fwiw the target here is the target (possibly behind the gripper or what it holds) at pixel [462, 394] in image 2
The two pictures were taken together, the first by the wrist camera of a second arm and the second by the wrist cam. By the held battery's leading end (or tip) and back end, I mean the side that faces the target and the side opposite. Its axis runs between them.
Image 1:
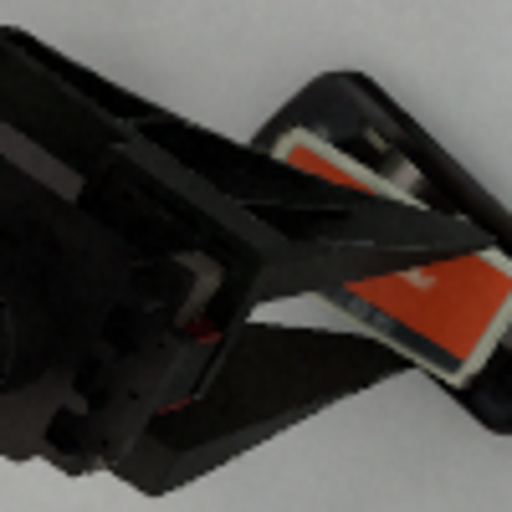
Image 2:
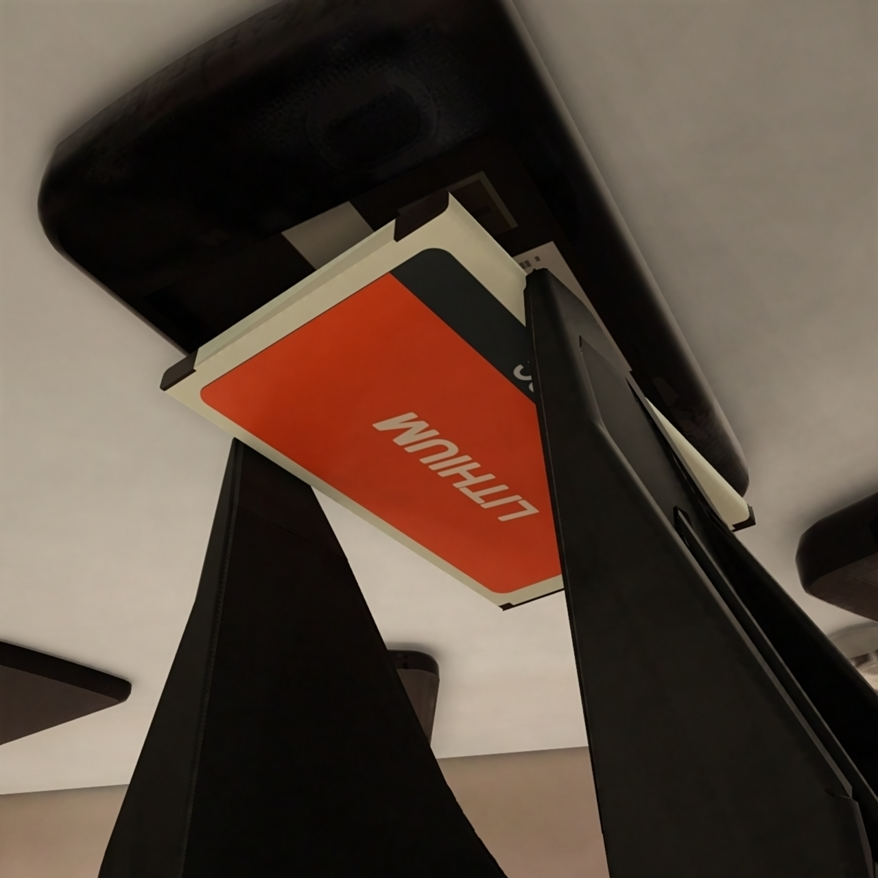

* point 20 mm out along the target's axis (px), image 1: [361, 279]
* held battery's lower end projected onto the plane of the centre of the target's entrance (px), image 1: [403, 253]
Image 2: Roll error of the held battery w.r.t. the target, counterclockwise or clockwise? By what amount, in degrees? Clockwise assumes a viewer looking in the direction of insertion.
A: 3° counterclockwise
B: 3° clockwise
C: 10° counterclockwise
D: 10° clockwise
C
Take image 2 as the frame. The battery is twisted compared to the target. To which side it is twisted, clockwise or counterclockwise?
Counterclockwise
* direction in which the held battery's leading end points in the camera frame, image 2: [0.03, -0.79, 0.62]
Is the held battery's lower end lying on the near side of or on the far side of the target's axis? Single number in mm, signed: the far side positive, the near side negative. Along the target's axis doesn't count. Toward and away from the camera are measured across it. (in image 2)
4.8
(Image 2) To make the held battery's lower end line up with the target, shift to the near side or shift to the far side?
near side
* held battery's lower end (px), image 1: [384, 258]
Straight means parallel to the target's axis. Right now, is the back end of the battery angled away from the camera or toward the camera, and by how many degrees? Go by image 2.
Toward the camera, 4 degrees
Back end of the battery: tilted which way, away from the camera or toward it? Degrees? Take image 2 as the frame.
Toward the camera, 4°
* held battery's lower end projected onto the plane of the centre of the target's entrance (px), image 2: [479, 410]
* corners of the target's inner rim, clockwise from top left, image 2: [137, 296], [503, 124], [706, 467], [439, 543]
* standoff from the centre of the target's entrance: 6.9 mm
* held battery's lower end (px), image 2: [481, 444]
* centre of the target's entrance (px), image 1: [416, 264]
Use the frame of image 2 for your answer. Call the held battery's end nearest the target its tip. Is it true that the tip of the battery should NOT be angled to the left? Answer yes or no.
no
